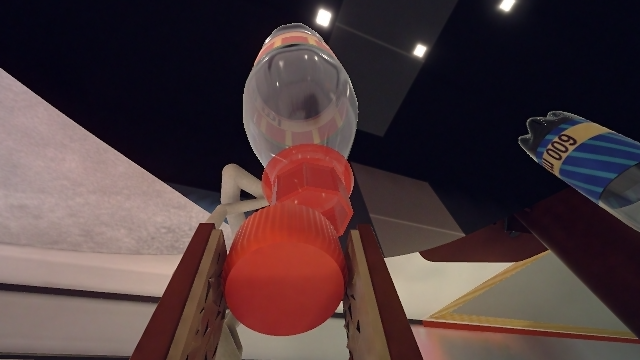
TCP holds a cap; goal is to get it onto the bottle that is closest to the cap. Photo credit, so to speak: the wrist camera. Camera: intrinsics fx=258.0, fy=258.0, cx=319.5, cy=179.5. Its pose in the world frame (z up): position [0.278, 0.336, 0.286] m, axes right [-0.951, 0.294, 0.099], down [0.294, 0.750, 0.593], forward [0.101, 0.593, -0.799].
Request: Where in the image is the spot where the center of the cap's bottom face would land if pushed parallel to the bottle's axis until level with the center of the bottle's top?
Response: (286, 233)

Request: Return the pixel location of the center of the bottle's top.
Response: (311, 218)

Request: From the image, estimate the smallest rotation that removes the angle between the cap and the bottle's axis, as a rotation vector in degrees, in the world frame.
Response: [-16, 6, 0]

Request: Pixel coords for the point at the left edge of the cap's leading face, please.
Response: (232, 255)

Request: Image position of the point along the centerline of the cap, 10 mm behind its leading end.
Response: (286, 274)

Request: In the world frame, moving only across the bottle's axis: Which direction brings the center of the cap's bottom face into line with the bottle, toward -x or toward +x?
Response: -x

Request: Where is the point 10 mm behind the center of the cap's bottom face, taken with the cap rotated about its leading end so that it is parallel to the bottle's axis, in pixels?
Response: (286, 282)

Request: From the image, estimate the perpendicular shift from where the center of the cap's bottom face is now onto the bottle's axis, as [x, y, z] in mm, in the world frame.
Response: [-9.1, -3.0, 0.0]

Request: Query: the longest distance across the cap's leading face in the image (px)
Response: 107

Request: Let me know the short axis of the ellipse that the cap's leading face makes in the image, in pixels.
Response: 90

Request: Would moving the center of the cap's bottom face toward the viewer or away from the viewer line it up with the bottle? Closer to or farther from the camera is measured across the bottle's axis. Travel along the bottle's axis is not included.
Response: toward

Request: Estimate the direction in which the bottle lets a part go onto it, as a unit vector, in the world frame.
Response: [0.00, 0.00, -1.00]

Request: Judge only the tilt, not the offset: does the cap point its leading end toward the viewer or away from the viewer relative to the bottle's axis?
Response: away

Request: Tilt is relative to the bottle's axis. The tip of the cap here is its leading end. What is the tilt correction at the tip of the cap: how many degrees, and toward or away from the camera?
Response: 17° toward the camera

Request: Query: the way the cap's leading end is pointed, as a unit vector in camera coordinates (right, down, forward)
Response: [-0.11, -0.33, 0.94]

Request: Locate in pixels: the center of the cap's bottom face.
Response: (286, 251)
